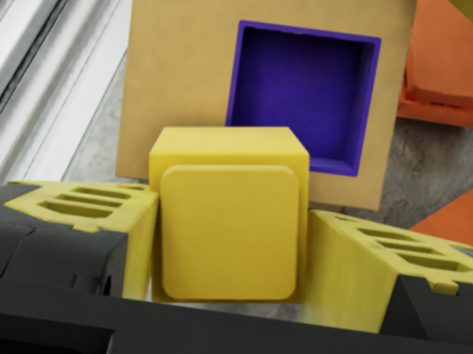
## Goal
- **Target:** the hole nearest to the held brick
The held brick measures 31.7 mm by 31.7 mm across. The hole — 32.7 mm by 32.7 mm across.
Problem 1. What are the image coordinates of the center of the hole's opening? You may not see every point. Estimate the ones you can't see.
[299, 100]
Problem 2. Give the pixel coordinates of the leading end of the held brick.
[226, 188]
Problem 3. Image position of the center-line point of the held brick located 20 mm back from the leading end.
[227, 207]
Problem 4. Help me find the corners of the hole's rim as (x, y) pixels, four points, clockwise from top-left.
[244, 25], [375, 42], [352, 171], [226, 154]
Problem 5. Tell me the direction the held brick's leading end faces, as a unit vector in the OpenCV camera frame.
[0.02, -0.21, 0.98]
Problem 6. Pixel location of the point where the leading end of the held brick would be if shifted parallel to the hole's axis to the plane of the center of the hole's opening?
[226, 186]
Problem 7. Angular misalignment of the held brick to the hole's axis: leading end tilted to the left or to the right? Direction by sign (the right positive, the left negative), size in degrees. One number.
-1
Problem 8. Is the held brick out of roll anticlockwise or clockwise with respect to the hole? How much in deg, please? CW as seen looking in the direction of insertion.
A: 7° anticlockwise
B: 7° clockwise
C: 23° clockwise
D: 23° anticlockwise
A
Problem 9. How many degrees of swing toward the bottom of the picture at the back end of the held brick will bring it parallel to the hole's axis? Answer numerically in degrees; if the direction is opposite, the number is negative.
0
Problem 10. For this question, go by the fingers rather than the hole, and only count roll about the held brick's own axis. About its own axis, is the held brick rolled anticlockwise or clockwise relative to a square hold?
Anticlockwise
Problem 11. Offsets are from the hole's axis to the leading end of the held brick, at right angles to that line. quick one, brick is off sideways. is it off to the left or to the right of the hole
to the left
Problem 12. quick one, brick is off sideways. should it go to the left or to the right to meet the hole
to the right
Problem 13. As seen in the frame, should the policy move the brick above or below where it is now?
Above
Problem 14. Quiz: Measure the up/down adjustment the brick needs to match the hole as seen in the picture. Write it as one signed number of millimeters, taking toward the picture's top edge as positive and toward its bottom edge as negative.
+22 mm
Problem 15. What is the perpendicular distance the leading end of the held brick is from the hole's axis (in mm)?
29 mm
